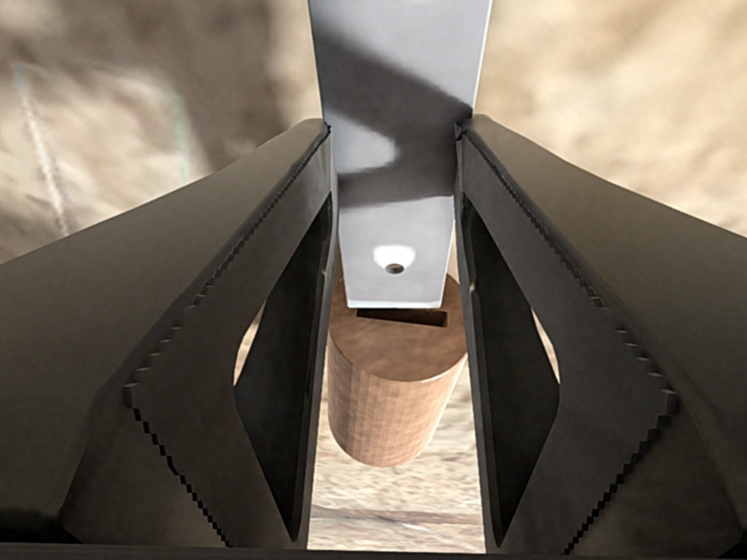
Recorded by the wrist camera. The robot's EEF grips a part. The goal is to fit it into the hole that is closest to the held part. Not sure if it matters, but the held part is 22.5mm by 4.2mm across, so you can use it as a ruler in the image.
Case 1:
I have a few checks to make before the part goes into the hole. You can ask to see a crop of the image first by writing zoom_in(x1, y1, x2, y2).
zoom_in(130, 0, 530, 400)
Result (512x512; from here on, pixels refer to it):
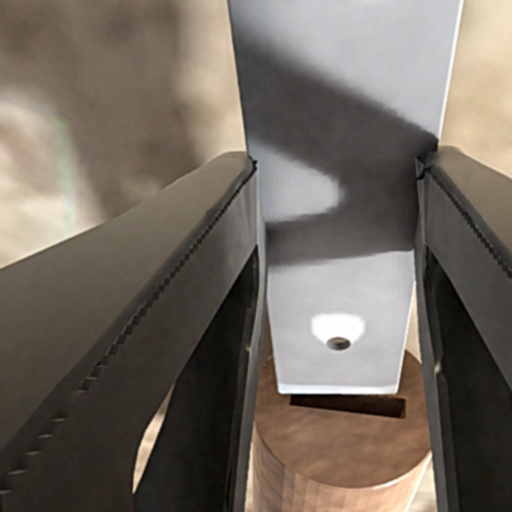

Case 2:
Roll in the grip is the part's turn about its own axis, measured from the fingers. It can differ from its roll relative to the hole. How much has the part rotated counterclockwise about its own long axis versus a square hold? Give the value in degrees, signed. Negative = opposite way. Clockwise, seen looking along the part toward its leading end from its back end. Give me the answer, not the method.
0

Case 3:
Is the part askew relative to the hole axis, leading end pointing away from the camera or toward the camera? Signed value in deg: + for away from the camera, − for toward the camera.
5

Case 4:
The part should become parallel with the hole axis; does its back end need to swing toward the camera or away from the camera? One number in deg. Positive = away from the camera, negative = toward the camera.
5

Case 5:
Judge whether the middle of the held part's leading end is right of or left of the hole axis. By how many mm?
Left, 2.6 mm

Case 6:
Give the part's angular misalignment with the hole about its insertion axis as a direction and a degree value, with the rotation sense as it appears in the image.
anticlockwise 5 deg

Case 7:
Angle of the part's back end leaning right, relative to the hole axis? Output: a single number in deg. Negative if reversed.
-4

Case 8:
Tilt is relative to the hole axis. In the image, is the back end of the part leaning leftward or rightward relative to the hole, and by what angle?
Leftward, 4°

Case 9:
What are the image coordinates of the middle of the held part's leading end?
[337, 385]

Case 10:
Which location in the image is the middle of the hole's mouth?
[347, 401]

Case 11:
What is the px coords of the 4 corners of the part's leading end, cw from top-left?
[279, 375], [396, 375], [397, 395], [278, 394]

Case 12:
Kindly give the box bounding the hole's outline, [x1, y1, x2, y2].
[288, 384, 406, 419]

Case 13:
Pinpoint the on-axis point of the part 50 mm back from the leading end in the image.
[340, 194]

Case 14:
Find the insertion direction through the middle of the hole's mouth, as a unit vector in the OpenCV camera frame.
[-0.06, 0.58, 0.81]

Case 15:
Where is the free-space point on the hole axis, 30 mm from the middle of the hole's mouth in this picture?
[367, 303]

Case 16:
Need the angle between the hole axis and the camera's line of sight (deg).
33 degrees

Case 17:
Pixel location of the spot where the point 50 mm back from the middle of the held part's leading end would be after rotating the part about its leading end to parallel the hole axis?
[372, 176]

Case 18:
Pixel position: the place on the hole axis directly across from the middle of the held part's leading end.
[350, 386]

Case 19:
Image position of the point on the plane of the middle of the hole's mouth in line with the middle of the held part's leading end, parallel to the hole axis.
[334, 400]
